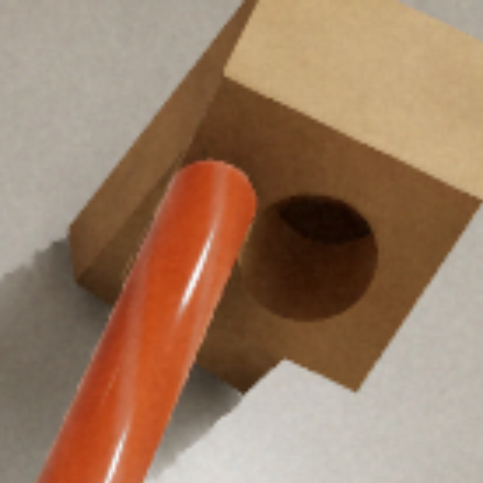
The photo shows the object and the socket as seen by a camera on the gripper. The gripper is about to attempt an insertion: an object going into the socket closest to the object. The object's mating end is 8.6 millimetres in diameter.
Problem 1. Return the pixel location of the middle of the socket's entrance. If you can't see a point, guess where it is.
[307, 259]
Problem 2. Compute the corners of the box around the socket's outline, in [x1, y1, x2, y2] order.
[239, 194, 377, 321]
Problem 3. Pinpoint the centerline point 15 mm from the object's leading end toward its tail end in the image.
[166, 303]
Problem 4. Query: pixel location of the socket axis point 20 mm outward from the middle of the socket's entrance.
[268, 363]
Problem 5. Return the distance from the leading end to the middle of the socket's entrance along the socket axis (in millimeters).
5.4
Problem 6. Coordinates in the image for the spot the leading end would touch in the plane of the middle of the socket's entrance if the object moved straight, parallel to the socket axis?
[224, 171]
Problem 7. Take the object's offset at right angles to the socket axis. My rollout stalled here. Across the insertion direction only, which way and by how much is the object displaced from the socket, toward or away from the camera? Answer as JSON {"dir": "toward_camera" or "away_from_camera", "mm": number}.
{"dir": "toward_camera", "mm": 5.6}
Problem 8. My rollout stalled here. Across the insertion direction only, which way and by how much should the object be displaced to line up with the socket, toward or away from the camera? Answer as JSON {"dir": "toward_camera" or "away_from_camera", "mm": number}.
{"dir": "away_from_camera", "mm": 5.6}
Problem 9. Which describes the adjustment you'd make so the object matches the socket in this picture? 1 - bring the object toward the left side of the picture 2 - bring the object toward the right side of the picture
2
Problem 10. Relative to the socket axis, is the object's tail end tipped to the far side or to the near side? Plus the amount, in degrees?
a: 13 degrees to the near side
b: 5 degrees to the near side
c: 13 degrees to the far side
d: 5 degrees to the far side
c
